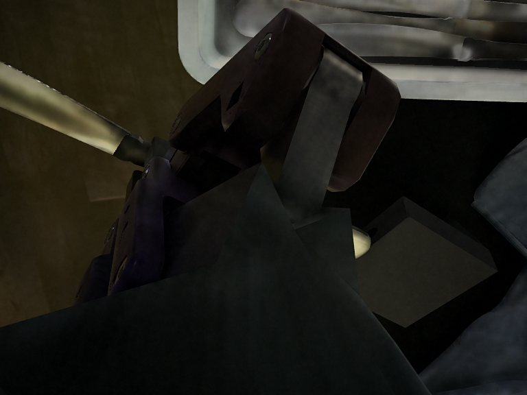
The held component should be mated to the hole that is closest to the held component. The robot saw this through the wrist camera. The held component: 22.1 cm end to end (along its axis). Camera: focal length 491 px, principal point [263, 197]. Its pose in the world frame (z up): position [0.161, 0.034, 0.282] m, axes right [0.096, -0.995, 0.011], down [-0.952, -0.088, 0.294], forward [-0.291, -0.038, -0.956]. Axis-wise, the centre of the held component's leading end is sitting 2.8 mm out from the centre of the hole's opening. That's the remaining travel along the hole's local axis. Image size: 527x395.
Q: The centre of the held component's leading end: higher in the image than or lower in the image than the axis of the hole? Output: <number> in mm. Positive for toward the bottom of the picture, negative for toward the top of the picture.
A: 3.6
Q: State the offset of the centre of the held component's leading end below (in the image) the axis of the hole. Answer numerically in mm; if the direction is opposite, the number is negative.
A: 3.6
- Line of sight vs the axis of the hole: 56°
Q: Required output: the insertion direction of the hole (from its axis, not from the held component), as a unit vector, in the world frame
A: [-0.46, -0.86, -0.22]
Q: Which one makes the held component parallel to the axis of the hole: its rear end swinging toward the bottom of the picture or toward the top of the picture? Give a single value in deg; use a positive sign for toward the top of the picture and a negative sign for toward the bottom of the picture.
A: 3
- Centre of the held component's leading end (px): [364, 252]
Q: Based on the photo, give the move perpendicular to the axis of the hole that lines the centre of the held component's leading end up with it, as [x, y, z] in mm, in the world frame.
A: [1.9, 1.7, -10.7]
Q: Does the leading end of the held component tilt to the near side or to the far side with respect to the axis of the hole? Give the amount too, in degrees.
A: 6° to the far side
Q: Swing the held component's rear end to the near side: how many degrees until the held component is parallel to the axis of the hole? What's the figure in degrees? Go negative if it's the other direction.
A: -6
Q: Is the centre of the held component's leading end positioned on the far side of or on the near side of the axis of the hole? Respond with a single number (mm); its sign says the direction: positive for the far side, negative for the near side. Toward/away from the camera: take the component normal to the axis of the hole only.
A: -10.4
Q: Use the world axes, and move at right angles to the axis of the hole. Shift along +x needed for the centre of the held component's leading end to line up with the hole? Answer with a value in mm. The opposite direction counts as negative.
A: 1.9
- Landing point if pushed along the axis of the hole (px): [368, 254]
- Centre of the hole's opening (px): [361, 241]
